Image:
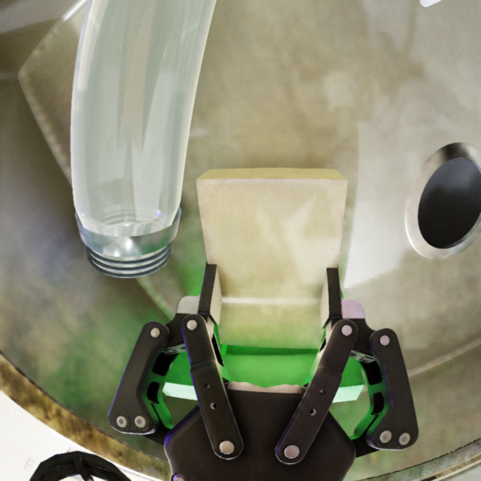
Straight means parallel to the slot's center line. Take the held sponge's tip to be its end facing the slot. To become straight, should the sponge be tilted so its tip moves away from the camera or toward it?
It should be tilted so its tip moves away from the camera.
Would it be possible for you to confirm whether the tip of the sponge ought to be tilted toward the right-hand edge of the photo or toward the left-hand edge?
It ought to be tilted toward the right-hand edge.
